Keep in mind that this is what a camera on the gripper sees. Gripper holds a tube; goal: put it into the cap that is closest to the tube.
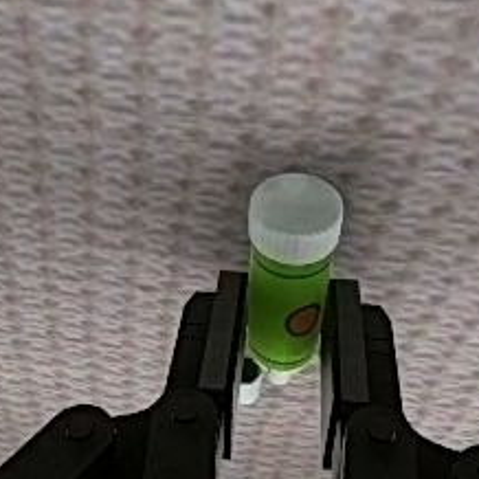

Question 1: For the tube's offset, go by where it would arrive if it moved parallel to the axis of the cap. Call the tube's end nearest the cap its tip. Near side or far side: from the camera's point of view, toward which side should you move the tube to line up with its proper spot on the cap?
Far side

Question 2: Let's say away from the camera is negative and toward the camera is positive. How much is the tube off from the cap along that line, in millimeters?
+5.4 mm

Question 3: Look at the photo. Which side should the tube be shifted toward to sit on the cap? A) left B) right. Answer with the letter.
A

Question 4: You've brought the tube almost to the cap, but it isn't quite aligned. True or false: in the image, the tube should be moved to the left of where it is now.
True
